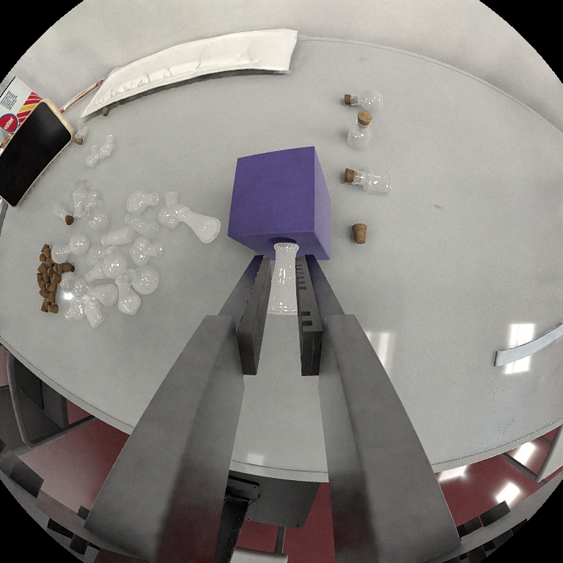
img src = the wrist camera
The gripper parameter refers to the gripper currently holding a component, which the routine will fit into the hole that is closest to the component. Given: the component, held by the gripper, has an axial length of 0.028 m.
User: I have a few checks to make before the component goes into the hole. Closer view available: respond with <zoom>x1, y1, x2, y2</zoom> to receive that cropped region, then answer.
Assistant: <zoom>240, 220, 350, 330</zoom>
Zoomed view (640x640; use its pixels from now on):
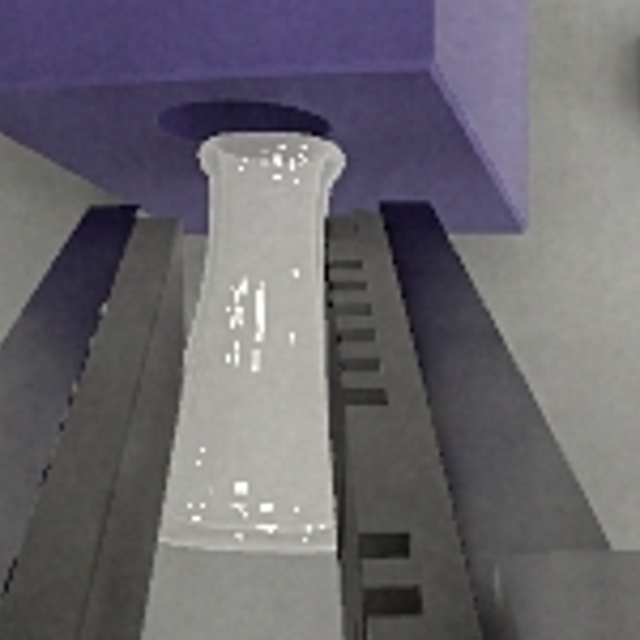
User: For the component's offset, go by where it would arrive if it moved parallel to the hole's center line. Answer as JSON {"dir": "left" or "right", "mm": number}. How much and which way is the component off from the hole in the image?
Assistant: {"dir": "right", "mm": 2.2}
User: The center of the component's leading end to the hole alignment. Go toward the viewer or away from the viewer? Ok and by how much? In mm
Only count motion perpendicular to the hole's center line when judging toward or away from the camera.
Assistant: 4.0 mm toward
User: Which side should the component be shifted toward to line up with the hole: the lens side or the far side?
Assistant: the lens side
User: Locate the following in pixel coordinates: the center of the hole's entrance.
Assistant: (242, 125)
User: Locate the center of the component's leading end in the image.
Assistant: (272, 146)
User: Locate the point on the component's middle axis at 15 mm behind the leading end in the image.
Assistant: (262, 355)
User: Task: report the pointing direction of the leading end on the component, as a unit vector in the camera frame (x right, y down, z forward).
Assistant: [0.05, -0.99, 0.10]
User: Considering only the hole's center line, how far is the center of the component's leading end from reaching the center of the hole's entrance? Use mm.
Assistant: 0.3 mm
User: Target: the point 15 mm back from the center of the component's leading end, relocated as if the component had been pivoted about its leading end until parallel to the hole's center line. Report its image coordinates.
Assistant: (262, 355)
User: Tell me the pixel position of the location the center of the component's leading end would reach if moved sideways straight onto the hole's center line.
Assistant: (242, 129)
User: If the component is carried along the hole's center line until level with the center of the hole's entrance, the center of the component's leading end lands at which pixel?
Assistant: (272, 141)
